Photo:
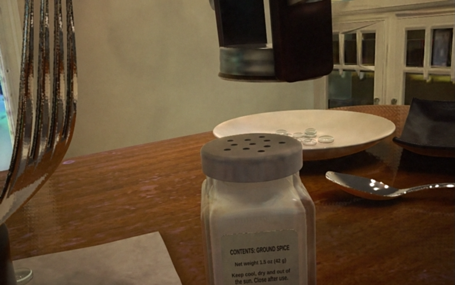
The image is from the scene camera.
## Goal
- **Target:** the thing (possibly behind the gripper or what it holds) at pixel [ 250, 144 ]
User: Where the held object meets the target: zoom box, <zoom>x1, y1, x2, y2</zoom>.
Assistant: <zoom>160, 0, 390, 230</zoom>
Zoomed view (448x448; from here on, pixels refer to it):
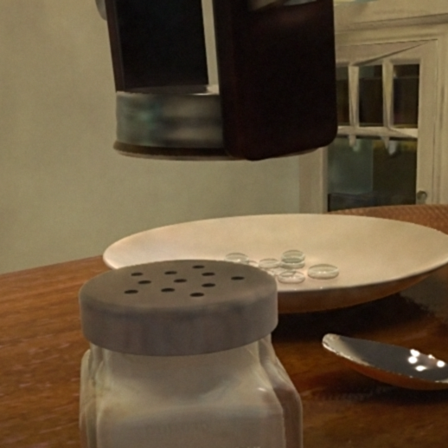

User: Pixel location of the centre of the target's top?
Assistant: (176, 281)

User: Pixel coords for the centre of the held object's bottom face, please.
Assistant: (215, 148)

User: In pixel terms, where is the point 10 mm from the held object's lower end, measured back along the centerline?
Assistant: (215, 100)

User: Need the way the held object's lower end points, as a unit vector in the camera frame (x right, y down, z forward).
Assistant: [0.02, 0.97, 0.26]

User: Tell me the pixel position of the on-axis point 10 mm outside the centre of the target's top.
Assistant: (173, 232)

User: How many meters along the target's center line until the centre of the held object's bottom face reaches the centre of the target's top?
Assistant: 0.0247 m

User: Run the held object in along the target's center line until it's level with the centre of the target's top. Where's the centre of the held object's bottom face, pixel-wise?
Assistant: (219, 261)

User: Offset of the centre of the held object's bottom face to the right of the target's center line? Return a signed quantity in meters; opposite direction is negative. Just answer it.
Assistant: 0.0093

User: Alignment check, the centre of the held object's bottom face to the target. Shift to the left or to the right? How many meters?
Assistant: 0.0093 m left

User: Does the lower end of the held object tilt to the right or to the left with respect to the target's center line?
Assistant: left

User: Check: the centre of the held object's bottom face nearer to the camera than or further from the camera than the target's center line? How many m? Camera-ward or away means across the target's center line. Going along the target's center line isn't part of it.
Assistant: 0.0156 m further

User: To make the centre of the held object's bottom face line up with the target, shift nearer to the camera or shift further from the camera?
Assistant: nearer
